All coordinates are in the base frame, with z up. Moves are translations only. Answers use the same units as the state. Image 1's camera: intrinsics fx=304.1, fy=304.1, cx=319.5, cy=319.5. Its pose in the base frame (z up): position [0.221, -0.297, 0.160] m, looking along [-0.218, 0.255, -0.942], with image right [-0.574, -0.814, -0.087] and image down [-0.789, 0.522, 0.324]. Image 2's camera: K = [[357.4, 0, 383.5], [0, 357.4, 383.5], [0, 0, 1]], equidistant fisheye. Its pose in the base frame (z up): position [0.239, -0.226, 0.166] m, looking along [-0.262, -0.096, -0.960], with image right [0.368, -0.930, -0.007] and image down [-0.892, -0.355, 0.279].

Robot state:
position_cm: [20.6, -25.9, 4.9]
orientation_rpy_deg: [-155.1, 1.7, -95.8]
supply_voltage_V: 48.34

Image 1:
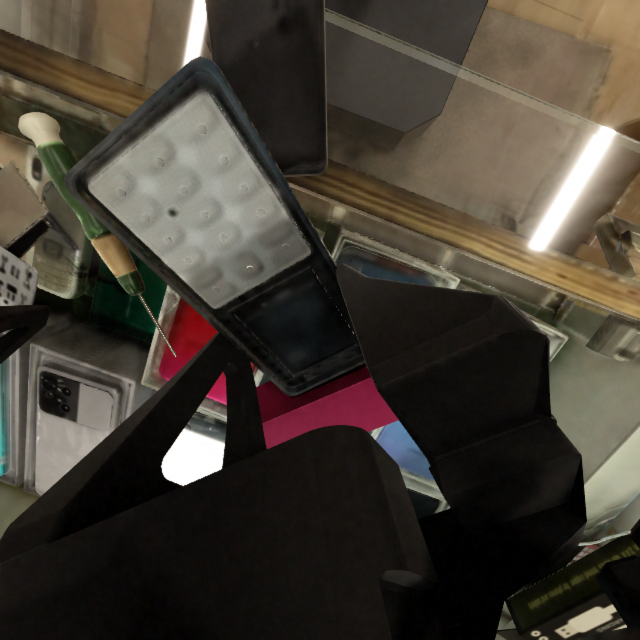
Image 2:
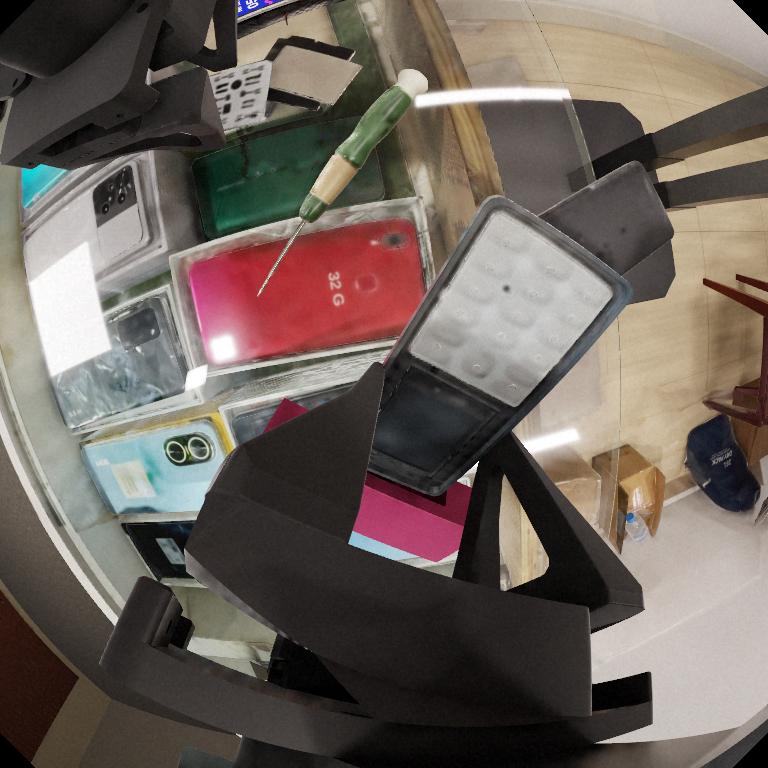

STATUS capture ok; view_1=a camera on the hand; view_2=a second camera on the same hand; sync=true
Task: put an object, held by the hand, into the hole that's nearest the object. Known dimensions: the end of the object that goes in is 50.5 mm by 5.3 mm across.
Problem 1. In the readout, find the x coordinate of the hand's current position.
20.6
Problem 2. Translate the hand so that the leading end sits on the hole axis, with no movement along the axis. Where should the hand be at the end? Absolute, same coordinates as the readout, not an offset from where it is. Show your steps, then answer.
Now at [20.6, -25.9, 4.9]
Move by [0.0, -0.3, -0.2]
x: 20.6 + 0.0 = 20.6
y: -25.9 - 0.3 = -26.2
z: 4.9 - 0.2 = 4.7
So: [20.6, -26.2, 4.7]
